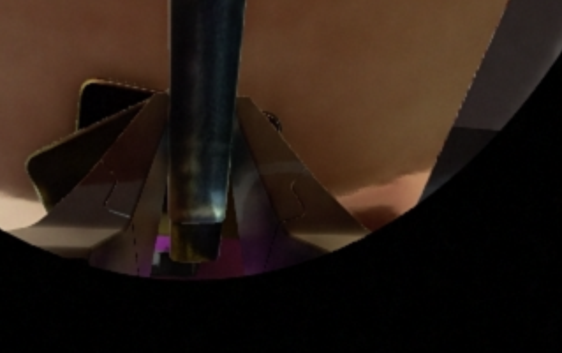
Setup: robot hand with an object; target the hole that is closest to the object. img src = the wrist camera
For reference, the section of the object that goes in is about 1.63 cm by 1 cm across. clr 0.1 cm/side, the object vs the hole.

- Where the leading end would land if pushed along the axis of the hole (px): [193, 268]
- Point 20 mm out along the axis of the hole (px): [167, 217]
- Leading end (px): [194, 254]
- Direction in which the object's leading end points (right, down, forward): [-0.05, 0.78, 0.62]
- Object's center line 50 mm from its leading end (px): [201, 109]
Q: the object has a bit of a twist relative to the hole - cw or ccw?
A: ccw
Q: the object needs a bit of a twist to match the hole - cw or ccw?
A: cw
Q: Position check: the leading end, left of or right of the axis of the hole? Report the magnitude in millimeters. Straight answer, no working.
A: Right, 8.7 mm
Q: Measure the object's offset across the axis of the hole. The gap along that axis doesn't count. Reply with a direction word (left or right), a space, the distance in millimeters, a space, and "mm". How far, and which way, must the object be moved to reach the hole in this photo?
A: left 8.7 mm
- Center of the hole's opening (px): [168, 263]
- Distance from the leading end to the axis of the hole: 9.0 mm
